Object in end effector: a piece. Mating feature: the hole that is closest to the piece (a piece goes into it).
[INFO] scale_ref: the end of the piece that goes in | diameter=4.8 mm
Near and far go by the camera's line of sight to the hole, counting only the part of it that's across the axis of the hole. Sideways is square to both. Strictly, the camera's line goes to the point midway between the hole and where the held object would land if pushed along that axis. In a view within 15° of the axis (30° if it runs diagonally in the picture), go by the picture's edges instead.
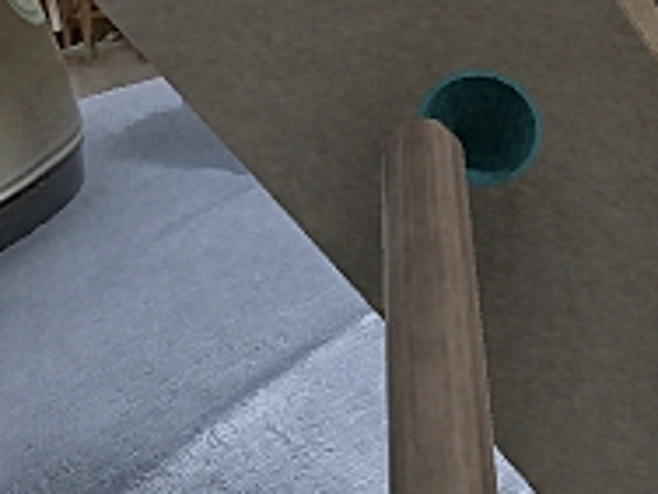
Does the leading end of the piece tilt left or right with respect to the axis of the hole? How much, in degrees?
18° left
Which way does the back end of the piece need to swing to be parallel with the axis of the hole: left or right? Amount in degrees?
18° left
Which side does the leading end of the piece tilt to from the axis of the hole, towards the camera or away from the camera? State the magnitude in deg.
17° towards
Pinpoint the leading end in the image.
(422, 138)
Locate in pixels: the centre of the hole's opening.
(478, 129)
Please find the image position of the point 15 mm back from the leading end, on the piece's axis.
(434, 345)
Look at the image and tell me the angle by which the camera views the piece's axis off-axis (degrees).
41
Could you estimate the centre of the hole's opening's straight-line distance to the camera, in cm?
5.7 cm
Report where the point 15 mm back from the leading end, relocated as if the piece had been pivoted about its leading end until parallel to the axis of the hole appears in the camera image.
(366, 253)
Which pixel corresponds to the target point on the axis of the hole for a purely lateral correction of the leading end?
(471, 149)
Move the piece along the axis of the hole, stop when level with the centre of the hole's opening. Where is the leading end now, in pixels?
(432, 119)
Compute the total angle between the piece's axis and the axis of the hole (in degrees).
24
